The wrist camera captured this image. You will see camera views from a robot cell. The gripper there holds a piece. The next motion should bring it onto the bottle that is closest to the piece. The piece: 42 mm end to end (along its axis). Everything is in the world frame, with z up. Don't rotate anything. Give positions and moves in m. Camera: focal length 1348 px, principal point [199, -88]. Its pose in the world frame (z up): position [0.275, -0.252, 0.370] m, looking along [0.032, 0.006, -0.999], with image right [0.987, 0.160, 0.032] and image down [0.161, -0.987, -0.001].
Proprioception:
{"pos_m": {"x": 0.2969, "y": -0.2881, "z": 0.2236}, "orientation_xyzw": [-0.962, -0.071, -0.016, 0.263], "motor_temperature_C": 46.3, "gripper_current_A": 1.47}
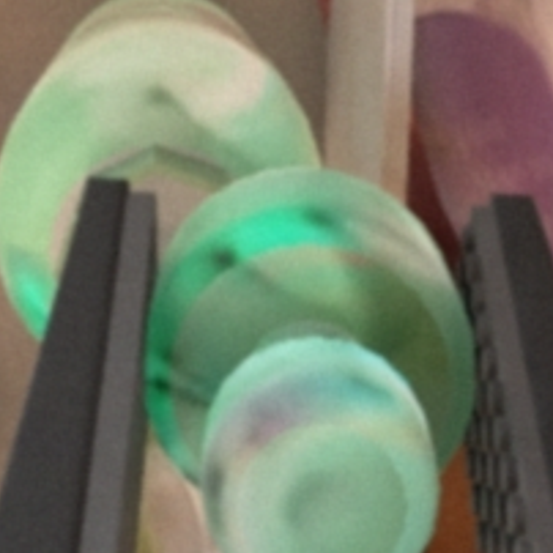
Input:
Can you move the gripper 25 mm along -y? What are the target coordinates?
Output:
{"x": 0.2969, "y": -0.3131, "z": 0.2236}

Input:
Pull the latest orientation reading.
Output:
[-0.962, -0.071, -0.016, 0.263]
